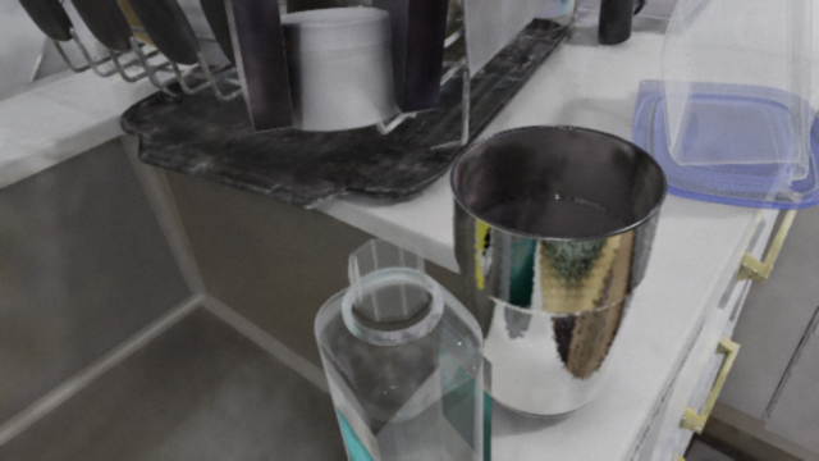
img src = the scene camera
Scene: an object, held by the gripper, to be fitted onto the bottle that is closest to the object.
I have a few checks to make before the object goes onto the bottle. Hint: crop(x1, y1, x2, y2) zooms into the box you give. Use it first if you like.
crop(170, 0, 600, 430)
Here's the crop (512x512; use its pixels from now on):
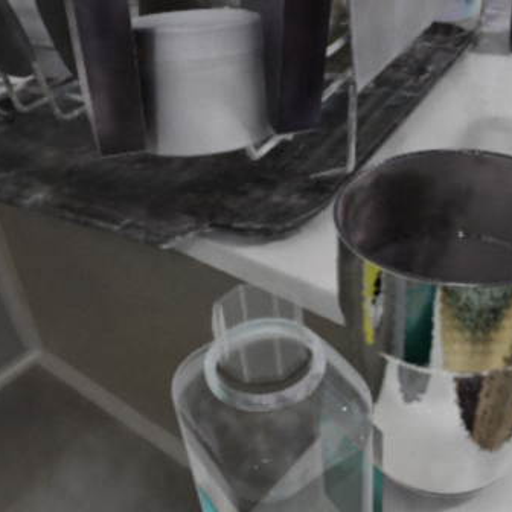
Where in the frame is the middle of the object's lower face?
[203, 135]
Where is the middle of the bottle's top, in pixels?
[257, 309]
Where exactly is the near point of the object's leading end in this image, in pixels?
[205, 155]
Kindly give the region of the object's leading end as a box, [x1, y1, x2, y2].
[134, 118, 271, 157]
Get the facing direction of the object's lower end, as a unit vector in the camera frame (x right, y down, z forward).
[0.06, 0.89, 0.46]
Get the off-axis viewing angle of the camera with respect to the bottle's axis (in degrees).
50
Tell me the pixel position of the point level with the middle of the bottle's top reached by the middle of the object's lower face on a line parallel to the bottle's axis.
[229, 286]
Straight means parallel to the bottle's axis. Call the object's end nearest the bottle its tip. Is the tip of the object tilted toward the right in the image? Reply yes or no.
no
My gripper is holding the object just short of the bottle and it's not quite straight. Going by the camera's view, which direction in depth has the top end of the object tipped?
Away from the camera
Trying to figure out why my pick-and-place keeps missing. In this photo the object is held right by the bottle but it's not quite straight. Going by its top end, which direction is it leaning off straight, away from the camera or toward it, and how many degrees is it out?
Away from the camera, 10°
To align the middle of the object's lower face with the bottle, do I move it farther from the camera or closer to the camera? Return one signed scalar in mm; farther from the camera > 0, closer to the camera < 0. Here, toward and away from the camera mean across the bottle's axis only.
-8.3
